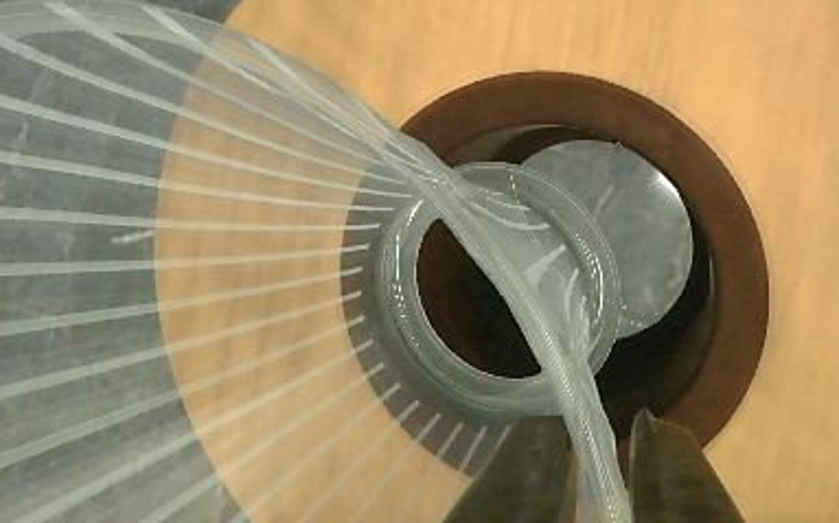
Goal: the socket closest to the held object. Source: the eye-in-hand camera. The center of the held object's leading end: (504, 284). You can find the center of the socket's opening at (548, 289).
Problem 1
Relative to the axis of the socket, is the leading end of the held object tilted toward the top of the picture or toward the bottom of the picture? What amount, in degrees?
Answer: Up, 2°

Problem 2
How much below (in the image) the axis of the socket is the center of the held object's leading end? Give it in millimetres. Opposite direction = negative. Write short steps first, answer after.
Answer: Leading end at (504, 284), socket at (548, 289)
Gap along the axis ≈ 13.5 mm
Pushed straight in, it lands at (529, 258)
Its miss has a component of 29.9 px toward the top of the picture
Scale that way ≈ 6.95 px/mm
Offset = 29.9 / 6.95 = 4.3 mm
Answer: -4.3

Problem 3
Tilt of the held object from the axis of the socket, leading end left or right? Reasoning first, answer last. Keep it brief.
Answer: Leading end at (504, 284)
50 mm back along its center line: (299, 425)
If it were straight, that would be at (375, 414)
The difference has a component of 79.4 px left
At about 9.27 px/mm, that's 79.4 / 9.27 = 8.6 mm
Its tail end leans asin(8.6 / 50) = 10° that way, so its leading end points right
Answer: Right
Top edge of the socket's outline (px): (547, 124)
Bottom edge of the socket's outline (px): (548, 449)
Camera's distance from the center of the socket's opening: 22.6 cm
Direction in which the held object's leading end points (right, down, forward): [0.37, -0.18, 0.91]
